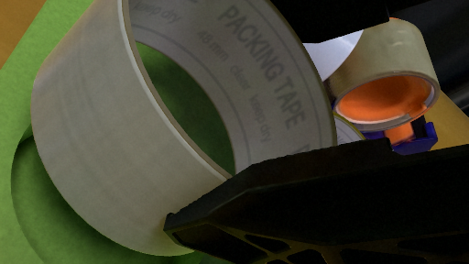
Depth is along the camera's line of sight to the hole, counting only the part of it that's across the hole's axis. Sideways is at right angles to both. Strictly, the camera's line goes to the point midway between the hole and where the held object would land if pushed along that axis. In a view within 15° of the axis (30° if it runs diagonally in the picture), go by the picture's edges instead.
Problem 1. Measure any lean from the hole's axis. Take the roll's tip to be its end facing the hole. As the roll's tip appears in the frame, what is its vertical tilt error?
Tip tilted up

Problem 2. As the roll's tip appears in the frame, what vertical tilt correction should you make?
Tip tilted down

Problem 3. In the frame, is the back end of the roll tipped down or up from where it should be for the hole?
down

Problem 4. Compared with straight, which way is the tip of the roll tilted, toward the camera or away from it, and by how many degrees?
Toward the camera, 4°

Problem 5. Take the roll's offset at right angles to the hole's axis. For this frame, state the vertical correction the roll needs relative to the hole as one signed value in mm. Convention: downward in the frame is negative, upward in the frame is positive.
-8.3 mm

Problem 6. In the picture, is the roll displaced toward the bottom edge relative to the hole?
No
